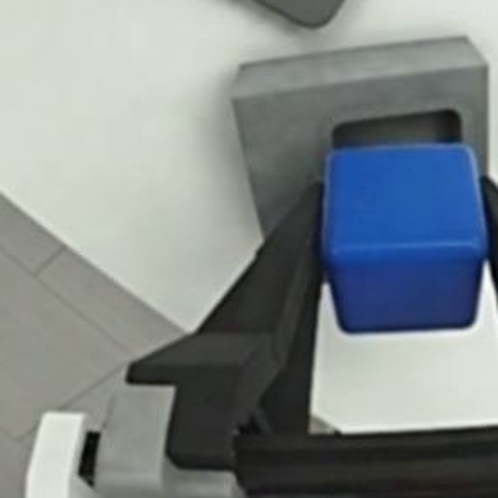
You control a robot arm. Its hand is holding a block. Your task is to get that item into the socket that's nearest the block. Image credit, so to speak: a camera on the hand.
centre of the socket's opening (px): (400, 172)
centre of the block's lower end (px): (401, 190)
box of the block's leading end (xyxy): [330, 140, 469, 233]
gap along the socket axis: 18 mm
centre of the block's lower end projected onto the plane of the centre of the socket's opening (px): (393, 161)

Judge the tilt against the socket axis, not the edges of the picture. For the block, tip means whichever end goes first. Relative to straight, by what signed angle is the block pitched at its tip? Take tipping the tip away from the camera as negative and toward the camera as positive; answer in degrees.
+13.5°

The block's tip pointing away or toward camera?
toward

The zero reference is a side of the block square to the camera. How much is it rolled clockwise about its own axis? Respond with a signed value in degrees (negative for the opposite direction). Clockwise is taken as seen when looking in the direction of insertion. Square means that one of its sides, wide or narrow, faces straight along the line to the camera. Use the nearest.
0.7

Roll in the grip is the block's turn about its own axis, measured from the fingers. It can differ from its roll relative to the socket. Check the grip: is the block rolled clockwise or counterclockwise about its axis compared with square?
clockwise

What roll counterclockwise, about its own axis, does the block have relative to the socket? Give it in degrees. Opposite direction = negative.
-1.4

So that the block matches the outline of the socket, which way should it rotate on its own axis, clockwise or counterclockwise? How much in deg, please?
counterclockwise, 1.4 degrees

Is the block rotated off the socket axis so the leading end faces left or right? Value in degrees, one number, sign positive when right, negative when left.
9.4

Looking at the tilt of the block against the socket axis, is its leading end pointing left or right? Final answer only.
right

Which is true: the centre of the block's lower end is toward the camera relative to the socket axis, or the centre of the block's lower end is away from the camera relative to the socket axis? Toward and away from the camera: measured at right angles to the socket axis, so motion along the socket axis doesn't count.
toward
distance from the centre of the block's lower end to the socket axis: 5 mm
